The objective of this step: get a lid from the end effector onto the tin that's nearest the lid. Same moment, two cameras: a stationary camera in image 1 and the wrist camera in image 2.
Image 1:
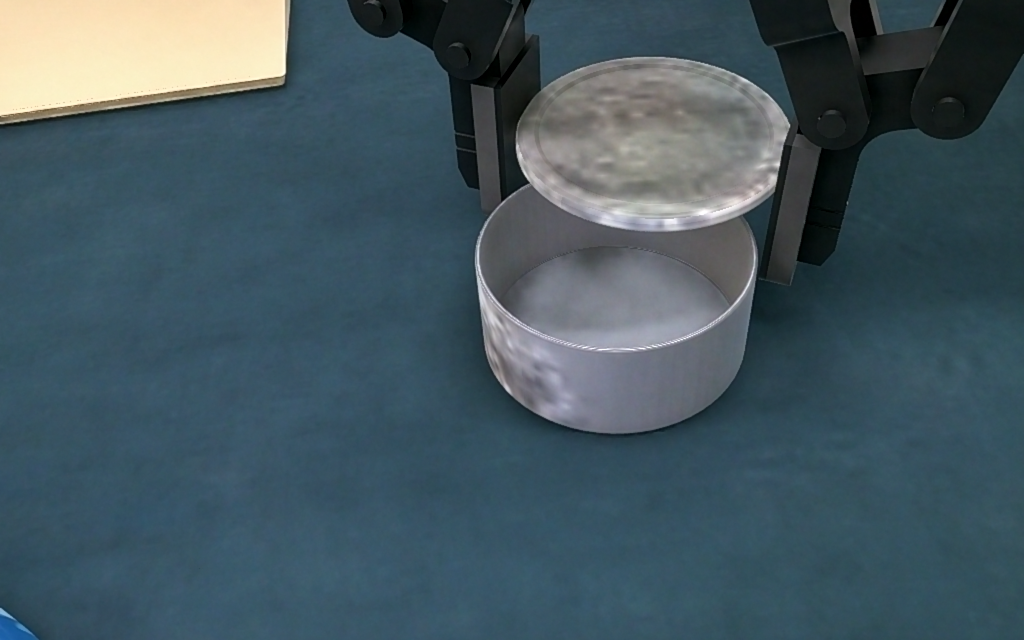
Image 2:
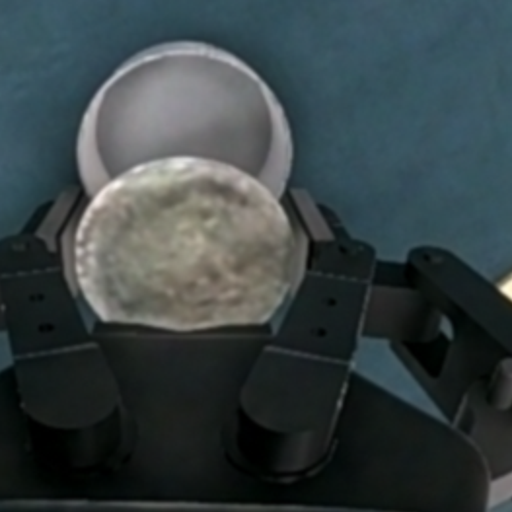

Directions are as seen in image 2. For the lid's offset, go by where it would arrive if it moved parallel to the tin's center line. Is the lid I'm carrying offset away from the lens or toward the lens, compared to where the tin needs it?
It's offset away from the lens.

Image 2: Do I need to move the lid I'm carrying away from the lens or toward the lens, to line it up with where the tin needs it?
I need to move it toward the lens.
